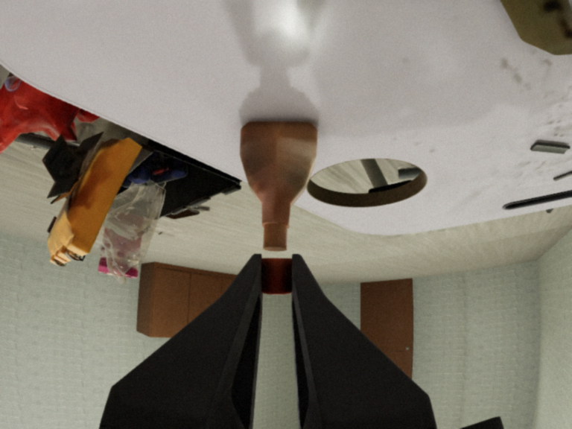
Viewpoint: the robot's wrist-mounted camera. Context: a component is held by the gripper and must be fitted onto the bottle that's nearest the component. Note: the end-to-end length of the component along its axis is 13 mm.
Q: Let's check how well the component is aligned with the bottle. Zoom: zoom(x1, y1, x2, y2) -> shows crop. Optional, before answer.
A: zoom(230, 210, 330, 310)
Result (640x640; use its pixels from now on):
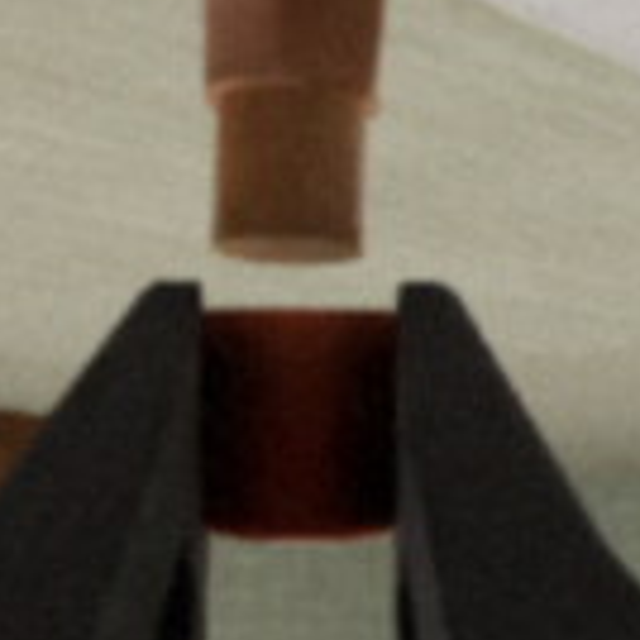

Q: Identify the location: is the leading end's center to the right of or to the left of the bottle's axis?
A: Right

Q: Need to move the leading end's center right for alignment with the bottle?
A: No

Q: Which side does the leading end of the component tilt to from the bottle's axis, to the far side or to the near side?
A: Near side

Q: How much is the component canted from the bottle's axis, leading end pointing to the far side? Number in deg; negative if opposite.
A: -8

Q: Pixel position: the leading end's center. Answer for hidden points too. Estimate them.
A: x=300, y=308

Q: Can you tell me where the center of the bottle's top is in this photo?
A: x=287, y=251

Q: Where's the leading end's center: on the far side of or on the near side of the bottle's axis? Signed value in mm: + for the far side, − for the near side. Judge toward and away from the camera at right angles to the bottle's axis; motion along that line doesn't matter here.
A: -2.1

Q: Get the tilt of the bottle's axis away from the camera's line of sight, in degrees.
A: 79

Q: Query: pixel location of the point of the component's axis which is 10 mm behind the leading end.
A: x=299, y=477

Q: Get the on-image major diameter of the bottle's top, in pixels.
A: 153

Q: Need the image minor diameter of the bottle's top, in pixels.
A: 28

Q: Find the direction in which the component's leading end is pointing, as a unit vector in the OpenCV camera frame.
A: [0.00, -0.99, 0.16]

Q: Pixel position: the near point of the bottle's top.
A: x=287, y=236

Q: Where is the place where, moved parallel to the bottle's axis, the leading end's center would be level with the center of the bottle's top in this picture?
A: x=302, y=245

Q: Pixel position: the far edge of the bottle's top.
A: x=287, y=265
